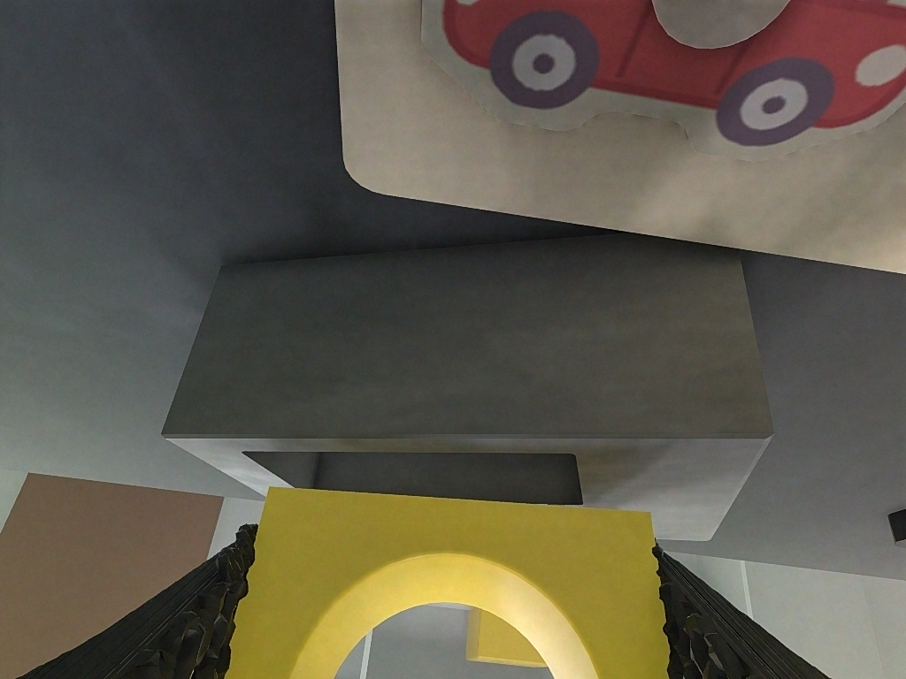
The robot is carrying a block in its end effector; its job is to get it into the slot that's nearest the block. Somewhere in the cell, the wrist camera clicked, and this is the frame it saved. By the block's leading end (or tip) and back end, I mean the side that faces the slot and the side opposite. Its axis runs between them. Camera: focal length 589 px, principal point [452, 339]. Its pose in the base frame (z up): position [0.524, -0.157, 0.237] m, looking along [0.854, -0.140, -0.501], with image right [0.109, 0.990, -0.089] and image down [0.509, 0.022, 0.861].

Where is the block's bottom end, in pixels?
[456, 529]
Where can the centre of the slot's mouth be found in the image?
[419, 479]
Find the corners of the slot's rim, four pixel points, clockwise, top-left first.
[239, 451], [575, 453], [583, 505], [309, 497]
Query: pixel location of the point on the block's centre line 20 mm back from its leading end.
[448, 661]
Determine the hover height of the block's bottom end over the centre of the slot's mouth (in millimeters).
10 mm
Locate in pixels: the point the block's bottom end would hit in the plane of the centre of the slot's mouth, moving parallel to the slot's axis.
[461, 474]
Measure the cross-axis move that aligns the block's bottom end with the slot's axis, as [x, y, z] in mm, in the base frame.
[4.5, -8.3, 0.0]
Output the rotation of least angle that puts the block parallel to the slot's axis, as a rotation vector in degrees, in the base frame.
[2, 7, 0]
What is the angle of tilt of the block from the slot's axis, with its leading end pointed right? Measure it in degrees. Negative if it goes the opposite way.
-1
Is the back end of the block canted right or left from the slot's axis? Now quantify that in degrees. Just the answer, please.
right, 1°
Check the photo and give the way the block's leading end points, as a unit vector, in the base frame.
[0.11, -0.04, -0.99]
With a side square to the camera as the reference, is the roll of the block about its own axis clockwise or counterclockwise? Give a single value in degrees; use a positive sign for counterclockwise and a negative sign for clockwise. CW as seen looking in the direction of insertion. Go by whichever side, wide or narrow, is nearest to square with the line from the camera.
0
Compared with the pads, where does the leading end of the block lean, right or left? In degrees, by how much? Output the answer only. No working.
right, 2°
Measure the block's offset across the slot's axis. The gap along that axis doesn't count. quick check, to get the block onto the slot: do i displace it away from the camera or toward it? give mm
away from the camera, 6 mm
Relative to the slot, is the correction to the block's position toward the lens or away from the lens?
Away from the lens
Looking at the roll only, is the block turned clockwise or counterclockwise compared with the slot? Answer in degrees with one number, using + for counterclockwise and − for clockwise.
-14
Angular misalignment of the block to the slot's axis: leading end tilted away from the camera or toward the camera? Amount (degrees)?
away, 7°
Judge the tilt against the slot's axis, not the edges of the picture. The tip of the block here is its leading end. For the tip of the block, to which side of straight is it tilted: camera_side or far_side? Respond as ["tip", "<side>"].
["tip", "far_side"]
